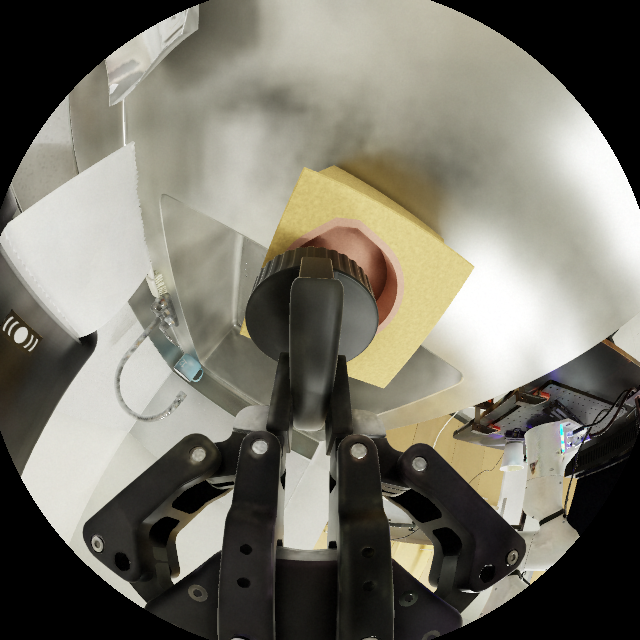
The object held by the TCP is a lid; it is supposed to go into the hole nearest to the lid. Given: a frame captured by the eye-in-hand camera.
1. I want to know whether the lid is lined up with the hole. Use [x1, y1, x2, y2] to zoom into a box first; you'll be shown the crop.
[170, 140, 490, 460]
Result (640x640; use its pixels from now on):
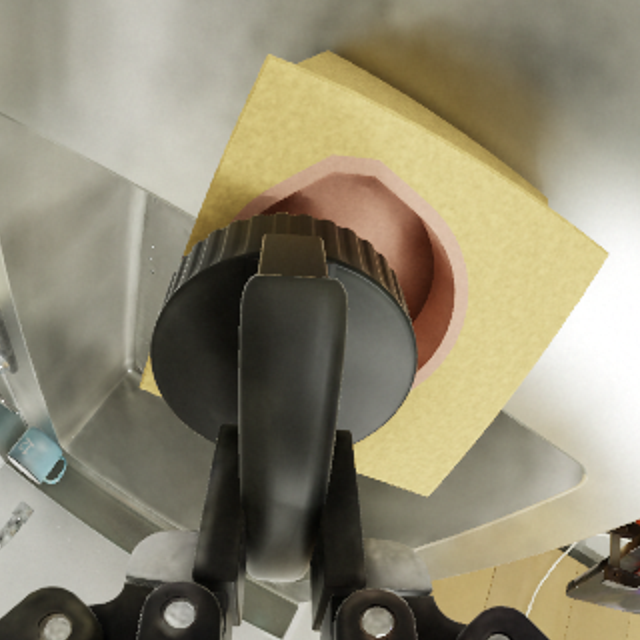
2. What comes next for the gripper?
Tilt the lid's back end 3° to the left and 9° nearer to the camera, pivoting on its leading end. Shift the lid 15.6 mm to the right and 4.2 mm nearer to the camera. Then push it straight in.
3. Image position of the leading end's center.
[284, 325]
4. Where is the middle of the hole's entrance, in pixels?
[339, 304]
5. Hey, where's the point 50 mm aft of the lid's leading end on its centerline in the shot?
[280, 466]
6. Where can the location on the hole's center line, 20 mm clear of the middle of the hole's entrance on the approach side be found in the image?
[342, 335]
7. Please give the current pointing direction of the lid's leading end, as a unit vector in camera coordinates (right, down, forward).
[-0.01, -0.63, 0.77]
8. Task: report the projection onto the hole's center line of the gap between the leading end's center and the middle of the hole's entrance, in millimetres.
6.9 mm
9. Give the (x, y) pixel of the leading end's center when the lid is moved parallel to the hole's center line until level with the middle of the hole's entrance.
[286, 315]
